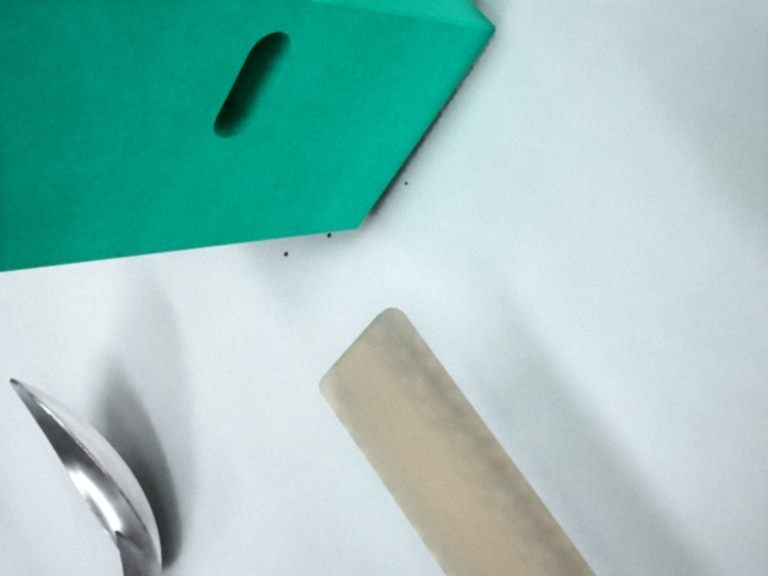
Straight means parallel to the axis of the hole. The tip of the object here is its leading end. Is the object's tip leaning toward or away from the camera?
It's leaning toward the camera.
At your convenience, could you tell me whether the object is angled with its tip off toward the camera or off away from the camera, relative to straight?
Toward
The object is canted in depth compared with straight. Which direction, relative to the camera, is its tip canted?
Toward the camera
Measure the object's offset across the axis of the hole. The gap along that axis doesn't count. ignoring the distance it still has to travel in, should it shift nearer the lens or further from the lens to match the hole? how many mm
nearer the lens, 4.6 mm
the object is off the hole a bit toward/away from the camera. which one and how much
away, 4.6 mm
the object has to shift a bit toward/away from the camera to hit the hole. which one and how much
toward, 4.6 mm
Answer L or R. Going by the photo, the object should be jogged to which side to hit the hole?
R
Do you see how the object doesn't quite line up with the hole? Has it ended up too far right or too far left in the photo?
It's ended up too far left.
